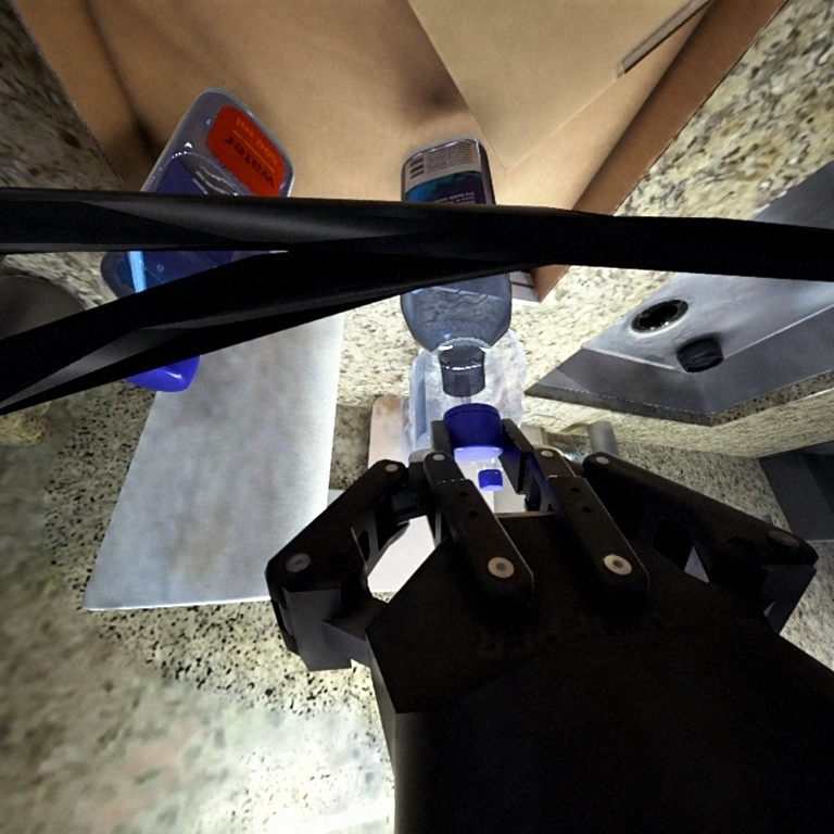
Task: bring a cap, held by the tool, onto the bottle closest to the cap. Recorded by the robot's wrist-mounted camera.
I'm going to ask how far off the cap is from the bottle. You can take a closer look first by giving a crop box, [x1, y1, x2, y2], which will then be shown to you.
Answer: [400, 350, 530, 480]
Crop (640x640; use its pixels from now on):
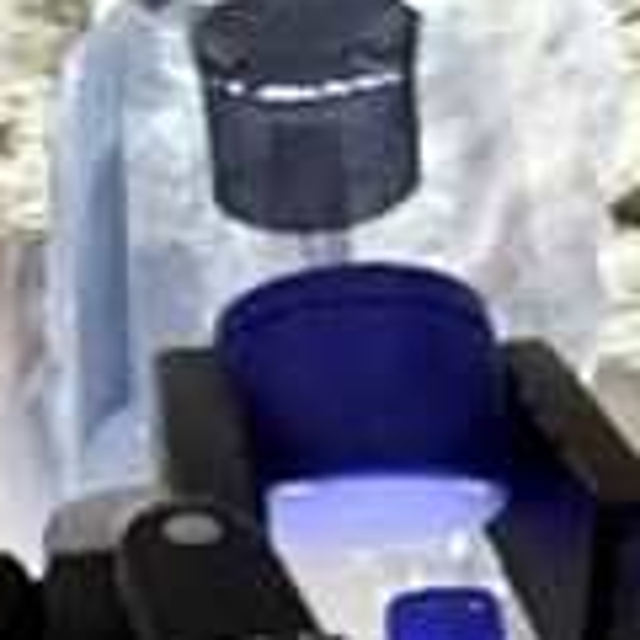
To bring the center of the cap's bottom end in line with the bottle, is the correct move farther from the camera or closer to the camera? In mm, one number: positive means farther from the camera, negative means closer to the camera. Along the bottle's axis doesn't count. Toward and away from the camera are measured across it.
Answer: -4.9
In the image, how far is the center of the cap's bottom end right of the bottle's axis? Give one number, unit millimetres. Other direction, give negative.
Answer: 2.0
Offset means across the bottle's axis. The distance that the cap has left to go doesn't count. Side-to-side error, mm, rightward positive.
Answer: 2.0 mm
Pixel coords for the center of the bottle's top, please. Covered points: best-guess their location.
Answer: (316, 185)
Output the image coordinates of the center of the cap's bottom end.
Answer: (347, 318)
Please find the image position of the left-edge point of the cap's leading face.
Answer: (210, 331)
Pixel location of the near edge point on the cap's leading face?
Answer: (342, 259)
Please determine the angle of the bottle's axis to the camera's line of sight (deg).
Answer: 61
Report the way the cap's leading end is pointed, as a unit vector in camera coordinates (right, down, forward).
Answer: [-0.02, -0.92, 0.40]
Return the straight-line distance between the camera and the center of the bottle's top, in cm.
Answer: 17.2 cm
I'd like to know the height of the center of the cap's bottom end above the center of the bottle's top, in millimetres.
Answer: 13.7
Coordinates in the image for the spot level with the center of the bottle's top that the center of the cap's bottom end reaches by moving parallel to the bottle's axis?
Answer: (336, 204)
